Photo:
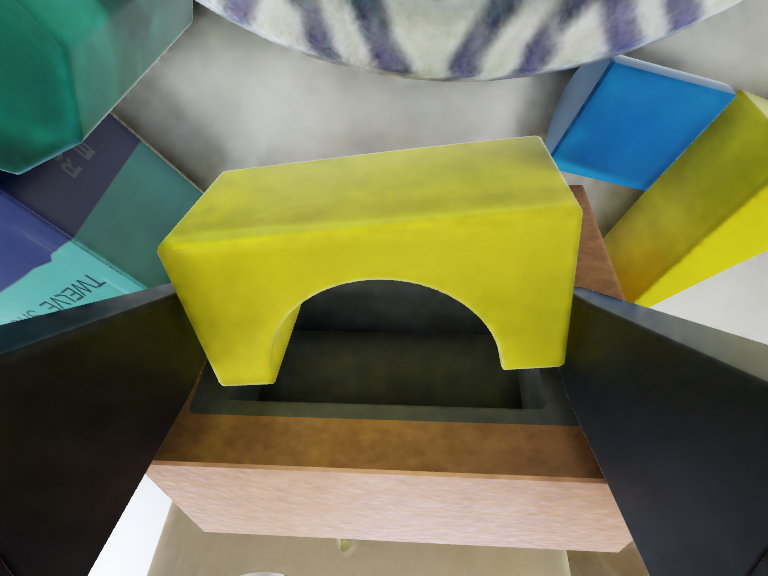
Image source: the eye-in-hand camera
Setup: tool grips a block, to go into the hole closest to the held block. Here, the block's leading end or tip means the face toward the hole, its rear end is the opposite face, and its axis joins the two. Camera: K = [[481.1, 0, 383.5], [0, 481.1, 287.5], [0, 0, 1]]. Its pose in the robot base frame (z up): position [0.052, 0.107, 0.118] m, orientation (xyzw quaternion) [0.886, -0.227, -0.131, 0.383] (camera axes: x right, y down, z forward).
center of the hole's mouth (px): [386, 339]
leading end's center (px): [389, 325]
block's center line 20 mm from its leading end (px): [375, 238]
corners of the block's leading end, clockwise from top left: [262, 292], [532, 271], [567, 371], [220, 390]
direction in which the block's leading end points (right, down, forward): [0.13, 0.80, 0.58]
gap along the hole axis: 7.9 mm
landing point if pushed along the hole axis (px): [390, 349]
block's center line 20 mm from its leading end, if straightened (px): [386, 251]
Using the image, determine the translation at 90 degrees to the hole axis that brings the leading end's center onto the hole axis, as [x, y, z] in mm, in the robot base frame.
[-0.9, 0.5, -2.4]
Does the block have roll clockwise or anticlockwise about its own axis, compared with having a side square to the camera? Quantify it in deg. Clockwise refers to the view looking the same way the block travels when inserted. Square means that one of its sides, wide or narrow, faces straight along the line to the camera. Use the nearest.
clockwise, 9°
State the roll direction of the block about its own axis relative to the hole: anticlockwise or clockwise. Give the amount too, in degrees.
anticlockwise, 1°
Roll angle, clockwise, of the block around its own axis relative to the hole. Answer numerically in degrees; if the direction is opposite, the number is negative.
-1
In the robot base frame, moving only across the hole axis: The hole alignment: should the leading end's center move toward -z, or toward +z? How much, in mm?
-z, 2.4 mm
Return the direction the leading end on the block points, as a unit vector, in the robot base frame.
[-0.36, -0.91, 0.19]
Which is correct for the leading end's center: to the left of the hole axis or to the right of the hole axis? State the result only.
right
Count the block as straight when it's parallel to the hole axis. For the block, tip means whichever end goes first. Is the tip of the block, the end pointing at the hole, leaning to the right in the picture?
Yes
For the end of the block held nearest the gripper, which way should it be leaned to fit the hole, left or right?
right
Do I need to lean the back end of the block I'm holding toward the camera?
Yes.
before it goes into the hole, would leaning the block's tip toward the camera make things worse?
yes
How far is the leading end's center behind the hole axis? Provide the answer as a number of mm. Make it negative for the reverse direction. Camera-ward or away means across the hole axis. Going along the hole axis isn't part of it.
-2.5
